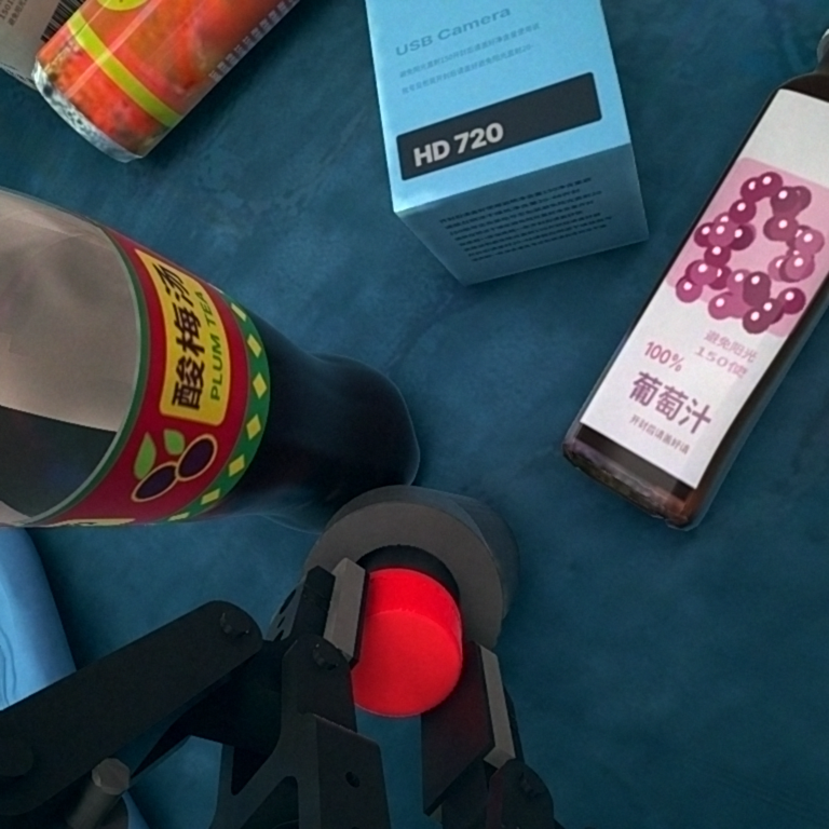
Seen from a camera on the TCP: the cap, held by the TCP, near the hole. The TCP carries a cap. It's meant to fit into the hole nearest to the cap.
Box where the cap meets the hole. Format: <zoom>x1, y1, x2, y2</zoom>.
<zoom>240, 420, 510, 690</zoom>
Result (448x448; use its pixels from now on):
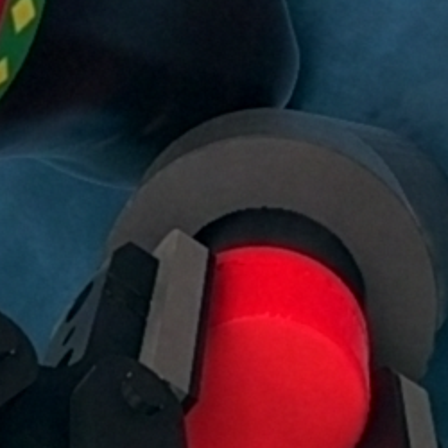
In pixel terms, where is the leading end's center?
(262, 339)
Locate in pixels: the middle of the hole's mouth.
(266, 307)
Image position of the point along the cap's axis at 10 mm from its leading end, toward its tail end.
(259, 378)
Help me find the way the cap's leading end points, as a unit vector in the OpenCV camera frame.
[0.02, -0.31, 0.95]
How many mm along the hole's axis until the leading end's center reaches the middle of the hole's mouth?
11 mm
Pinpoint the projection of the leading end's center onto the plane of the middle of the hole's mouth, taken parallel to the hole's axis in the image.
(263, 318)
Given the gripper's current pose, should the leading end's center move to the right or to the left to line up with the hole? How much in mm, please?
0 mm
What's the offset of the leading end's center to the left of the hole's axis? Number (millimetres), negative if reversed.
0
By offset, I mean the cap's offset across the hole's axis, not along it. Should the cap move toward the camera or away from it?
toward
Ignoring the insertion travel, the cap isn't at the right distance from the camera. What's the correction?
Bring it closer to the camera.
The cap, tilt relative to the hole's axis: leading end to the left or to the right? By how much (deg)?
0°
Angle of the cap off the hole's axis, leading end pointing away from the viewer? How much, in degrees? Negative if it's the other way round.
-16
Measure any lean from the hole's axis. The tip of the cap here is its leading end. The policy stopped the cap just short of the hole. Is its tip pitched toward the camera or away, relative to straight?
Its tip is pitched toward the camera.
